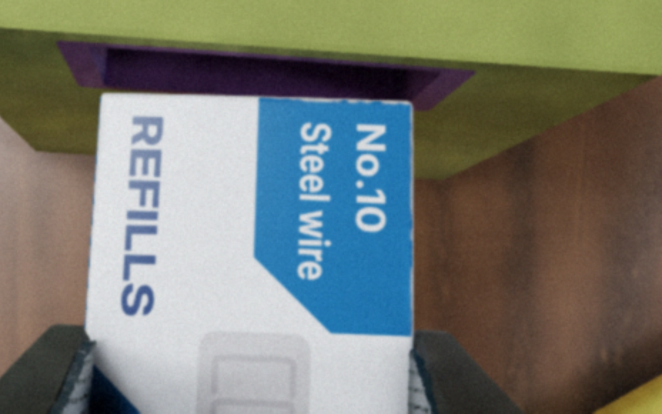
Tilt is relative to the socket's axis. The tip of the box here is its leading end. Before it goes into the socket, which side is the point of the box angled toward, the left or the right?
It's angled toward the left.
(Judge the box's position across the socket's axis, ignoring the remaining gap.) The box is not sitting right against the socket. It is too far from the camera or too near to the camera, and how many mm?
Too near to the camera, by 4 mm.
